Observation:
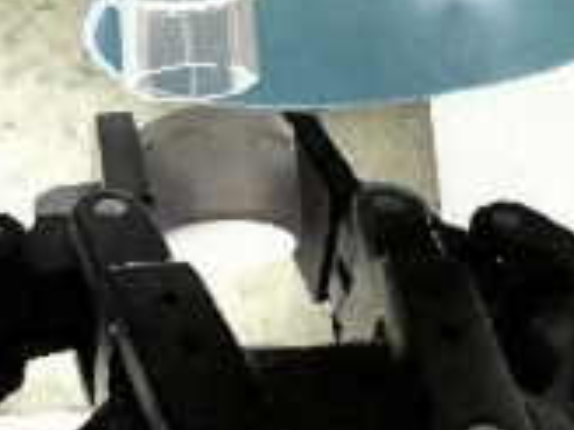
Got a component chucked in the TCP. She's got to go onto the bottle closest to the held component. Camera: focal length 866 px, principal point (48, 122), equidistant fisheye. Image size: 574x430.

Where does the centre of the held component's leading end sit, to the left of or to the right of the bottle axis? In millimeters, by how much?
3.3 mm right
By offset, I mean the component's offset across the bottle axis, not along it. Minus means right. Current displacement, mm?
-3.3 mm
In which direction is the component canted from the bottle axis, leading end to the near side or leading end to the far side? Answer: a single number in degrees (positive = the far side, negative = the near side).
12
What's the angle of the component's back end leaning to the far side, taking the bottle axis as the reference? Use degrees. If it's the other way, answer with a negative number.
-12
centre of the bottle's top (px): (191, 84)
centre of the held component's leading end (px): (212, 140)
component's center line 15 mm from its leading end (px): (217, 214)
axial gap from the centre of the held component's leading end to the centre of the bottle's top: 11.5 mm
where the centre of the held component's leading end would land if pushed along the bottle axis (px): (208, 83)
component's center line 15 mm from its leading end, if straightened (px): (216, 217)
